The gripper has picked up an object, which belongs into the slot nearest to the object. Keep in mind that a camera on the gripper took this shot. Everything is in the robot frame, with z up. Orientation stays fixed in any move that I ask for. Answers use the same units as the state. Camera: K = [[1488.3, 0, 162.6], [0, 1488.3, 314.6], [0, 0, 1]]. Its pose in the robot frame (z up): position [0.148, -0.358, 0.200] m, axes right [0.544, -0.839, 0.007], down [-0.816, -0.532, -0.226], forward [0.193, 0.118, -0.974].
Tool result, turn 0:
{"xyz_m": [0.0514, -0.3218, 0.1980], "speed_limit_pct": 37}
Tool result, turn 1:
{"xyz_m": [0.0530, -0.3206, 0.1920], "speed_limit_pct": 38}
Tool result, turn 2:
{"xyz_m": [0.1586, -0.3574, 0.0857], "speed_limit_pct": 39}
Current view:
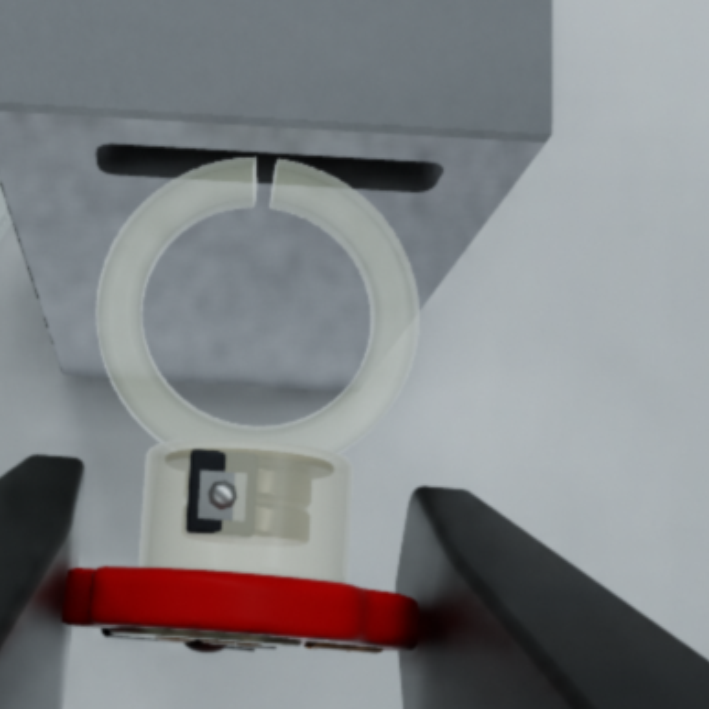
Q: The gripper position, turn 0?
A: [0.0514, -0.3218, 0.1980]
